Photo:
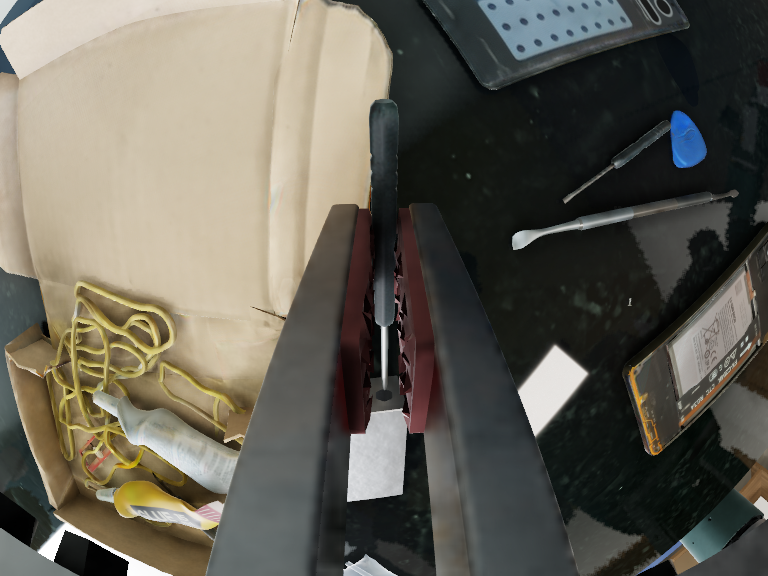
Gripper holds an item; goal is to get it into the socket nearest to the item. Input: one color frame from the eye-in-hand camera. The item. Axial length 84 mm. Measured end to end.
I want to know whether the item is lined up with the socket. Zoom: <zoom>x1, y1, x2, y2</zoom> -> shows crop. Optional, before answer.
<zoom>330, 310, 460, 440</zoom>
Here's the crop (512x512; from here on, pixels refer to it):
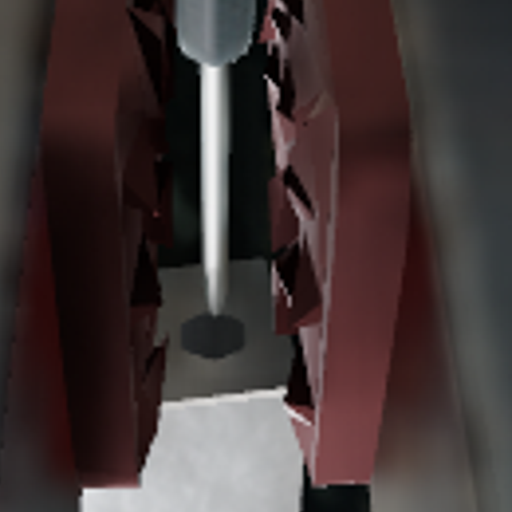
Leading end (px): (215, 311)
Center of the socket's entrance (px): (212, 335)
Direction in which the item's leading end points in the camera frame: [0.01, 0.72, 0.69]
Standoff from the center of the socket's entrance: 1.0 mm
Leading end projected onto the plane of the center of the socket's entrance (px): (215, 320)
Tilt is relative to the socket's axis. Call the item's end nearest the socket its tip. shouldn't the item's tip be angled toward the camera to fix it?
yes
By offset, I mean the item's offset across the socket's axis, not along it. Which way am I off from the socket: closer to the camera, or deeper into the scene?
Deeper into the scene.
